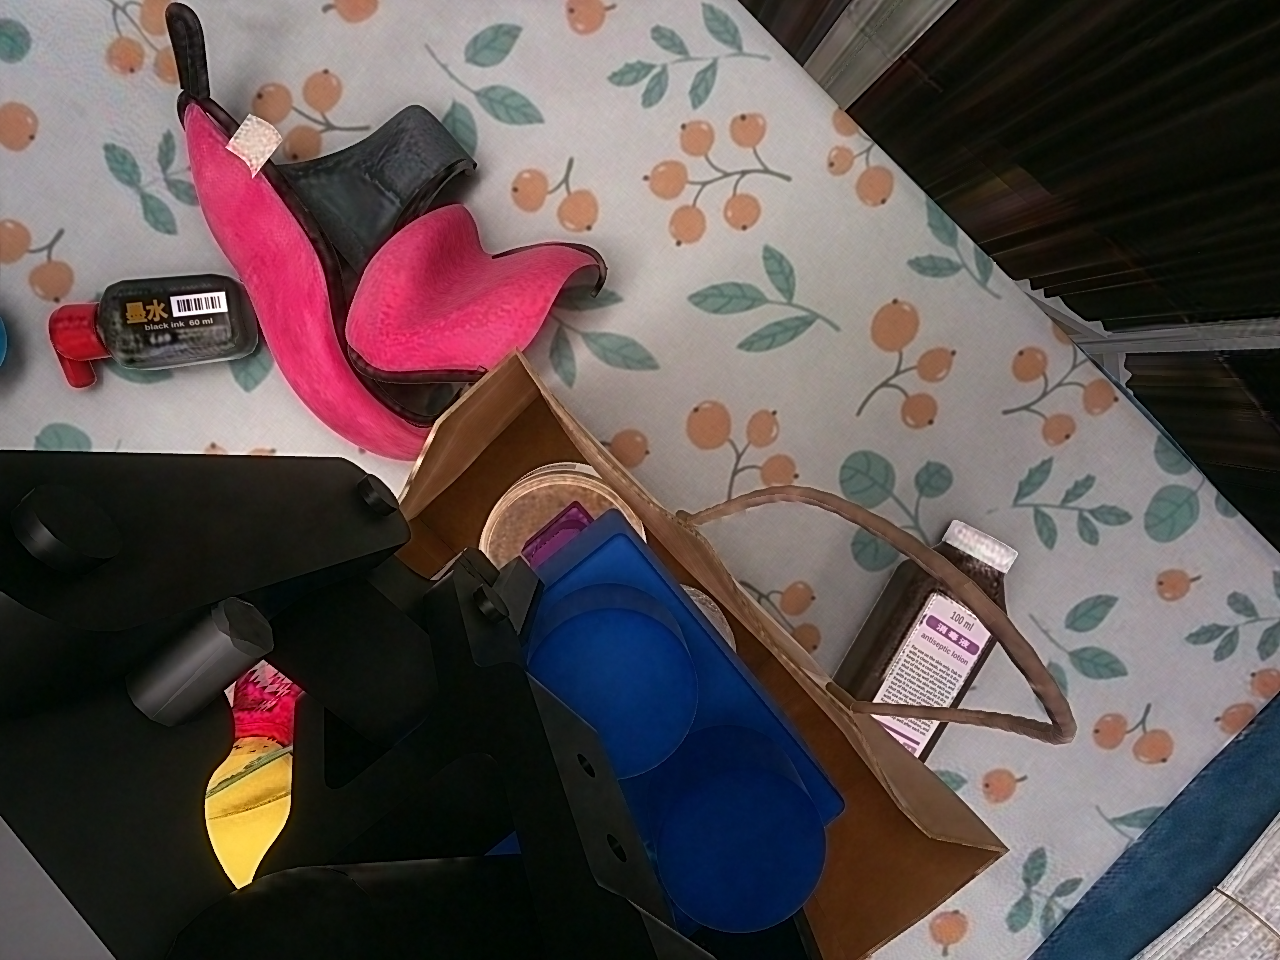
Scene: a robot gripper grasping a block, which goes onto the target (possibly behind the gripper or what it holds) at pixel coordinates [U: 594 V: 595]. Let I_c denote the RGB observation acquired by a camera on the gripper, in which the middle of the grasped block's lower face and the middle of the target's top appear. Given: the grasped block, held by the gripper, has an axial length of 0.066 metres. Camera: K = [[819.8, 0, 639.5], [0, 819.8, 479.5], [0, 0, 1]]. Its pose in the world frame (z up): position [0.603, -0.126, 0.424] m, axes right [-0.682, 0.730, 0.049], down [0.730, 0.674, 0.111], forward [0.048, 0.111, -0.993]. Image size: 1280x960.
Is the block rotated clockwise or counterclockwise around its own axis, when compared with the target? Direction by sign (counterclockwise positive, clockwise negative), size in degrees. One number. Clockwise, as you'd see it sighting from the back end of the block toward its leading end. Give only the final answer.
-1
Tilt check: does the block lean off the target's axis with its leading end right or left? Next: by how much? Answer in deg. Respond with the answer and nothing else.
Left, 1 degree
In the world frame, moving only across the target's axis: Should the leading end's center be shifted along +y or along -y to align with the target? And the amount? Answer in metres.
+y, 0.0101 m
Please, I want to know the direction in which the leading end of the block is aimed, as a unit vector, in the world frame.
[0.03, 0.01, -1.00]
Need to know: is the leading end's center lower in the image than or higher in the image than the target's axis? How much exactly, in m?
Higher, 0.0152 m
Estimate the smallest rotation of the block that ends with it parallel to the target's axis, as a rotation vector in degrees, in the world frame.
[0, 2, 0]
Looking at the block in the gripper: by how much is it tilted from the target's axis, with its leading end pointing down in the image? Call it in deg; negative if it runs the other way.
2
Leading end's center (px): (592, 712)
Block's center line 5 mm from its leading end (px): (592, 721)
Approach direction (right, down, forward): [-0.05, -0.11, 0.99]
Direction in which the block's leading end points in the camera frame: [-0.07, -0.08, 0.99]
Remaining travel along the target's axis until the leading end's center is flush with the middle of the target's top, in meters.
Can't tell exactly when looking along the axis: probably 0.1390 to 0.1730 m. A side view would settle it.
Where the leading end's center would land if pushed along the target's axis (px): (595, 558)
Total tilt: 2 degrees
